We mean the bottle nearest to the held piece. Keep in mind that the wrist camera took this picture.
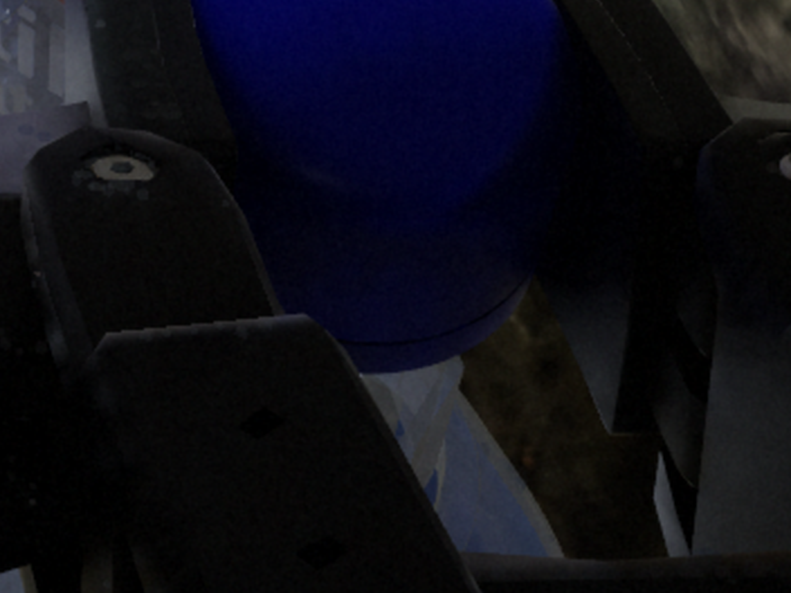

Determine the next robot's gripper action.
Shift the held piece 3.3 mm away from the camera. Then push it straight on.

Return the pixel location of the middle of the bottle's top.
(320, 341)

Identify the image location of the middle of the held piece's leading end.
(346, 207)

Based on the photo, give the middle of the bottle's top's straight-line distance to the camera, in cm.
18.9 cm

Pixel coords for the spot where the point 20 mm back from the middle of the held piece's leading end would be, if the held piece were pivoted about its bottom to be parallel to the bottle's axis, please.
(379, 36)

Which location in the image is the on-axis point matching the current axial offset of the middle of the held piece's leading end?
(353, 174)

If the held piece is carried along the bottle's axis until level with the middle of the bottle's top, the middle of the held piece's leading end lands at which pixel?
(313, 373)
